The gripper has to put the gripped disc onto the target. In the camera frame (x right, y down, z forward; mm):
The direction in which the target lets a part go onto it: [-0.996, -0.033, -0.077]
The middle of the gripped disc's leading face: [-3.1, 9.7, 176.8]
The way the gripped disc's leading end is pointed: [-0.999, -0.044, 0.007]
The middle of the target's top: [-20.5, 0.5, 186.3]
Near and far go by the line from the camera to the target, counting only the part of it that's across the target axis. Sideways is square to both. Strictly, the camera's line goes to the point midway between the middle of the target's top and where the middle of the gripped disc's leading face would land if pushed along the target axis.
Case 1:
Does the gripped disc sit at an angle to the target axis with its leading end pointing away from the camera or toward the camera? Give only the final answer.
Away

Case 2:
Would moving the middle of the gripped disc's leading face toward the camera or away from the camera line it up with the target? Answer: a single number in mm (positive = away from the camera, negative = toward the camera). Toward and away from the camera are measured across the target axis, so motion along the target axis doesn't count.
10.6

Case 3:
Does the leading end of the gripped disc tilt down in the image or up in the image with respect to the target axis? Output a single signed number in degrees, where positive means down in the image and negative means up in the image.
-1

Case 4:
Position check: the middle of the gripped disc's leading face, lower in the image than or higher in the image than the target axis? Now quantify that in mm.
8.9 mm lower
